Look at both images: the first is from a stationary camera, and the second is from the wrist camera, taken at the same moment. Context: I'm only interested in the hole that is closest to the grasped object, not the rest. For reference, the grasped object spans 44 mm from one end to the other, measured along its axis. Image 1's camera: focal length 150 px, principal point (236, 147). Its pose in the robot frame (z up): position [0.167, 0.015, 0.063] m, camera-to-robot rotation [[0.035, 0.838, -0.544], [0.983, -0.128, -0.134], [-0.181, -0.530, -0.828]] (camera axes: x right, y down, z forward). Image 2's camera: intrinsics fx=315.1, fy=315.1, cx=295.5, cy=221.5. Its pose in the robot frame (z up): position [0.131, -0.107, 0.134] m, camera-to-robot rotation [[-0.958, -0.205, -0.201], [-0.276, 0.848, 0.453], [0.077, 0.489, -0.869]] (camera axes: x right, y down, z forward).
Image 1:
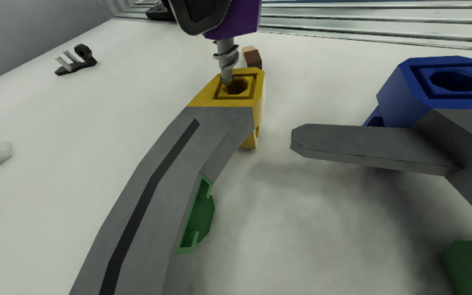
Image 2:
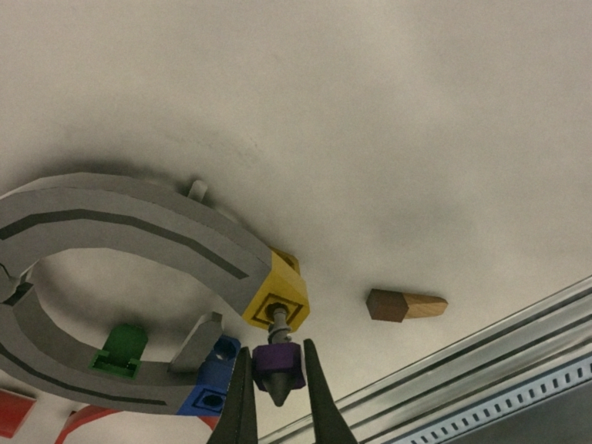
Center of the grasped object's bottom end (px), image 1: (227, 82)
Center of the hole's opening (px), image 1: (235, 85)
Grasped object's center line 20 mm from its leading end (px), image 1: (225, 35)
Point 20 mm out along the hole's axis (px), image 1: (226, 42)
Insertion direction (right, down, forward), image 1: [0.18, 0.53, 0.83]
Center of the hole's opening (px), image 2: (276, 312)
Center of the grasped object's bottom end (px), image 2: (280, 310)
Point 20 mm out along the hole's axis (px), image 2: (277, 344)
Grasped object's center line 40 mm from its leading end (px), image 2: (279, 395)
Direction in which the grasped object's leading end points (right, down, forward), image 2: [-0.03, -0.64, 0.77]
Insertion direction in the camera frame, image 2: [-0.08, -0.49, 0.87]
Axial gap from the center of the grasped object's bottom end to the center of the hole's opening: 2.3 mm
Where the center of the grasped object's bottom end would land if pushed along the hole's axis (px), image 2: (279, 307)
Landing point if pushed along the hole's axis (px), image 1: (228, 86)
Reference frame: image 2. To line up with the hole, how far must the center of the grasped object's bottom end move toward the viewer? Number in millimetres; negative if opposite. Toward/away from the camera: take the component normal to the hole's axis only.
-3.5
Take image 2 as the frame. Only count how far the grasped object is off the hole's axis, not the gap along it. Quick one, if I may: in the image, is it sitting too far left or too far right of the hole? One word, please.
right
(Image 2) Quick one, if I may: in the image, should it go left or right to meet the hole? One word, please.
left
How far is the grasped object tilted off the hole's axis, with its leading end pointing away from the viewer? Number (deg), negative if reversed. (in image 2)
-10
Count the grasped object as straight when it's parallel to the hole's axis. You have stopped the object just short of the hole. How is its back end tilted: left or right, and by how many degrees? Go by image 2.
Left, 3°
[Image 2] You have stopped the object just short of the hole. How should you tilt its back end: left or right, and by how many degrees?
Right, 3°
